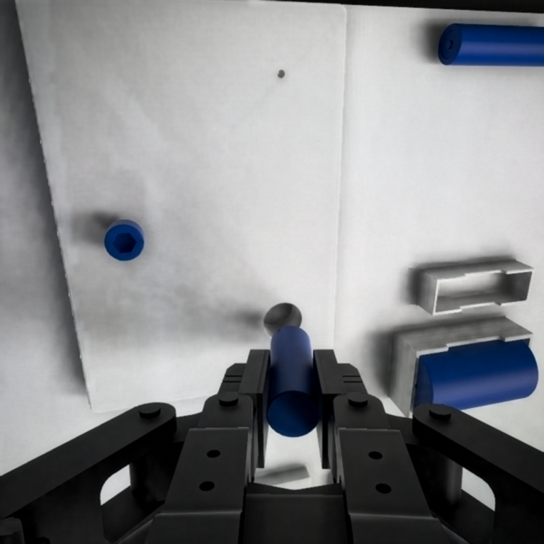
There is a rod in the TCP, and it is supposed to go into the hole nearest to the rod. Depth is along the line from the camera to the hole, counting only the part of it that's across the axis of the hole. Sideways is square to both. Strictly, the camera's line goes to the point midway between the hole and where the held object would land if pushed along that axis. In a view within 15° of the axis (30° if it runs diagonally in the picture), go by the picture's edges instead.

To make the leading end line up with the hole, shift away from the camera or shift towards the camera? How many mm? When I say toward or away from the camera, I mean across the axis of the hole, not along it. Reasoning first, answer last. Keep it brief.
Leading end at [290, 343], hole at [282, 321]
Gap along the axis ≈ 12.1 mm
Pushed straight in, it lands at [282, 330]
Its miss has a component of 7.5 px away from the camera
Scale that way ≈ 2.01 px/mm
Offset = 7.5 / 2.01 = 3.7 mm
So: 3.7 mm towards
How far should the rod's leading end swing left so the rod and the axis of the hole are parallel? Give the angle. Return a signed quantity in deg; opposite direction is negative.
12
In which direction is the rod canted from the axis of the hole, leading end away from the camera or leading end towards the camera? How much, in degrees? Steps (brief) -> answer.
Leading end at [290, 343]
30 mm back along its center line: [291, 382]
If it were straight, that would be at [315, 385]
The difference has a component of 13.6 px towards the camera
At about 2.36 px/mm, that's 13.6 / 2.36 = 5.8 mm
Its back end leans asin(5.8 / 30) = 11° that way, so its leading end points away from the camera
So: 11° away
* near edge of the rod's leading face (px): [281, 327]
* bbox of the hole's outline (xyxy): [263, 303, 301, 338]
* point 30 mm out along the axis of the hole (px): [305, 356]
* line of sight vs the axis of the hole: 31°
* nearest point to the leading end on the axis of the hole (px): [290, 334]
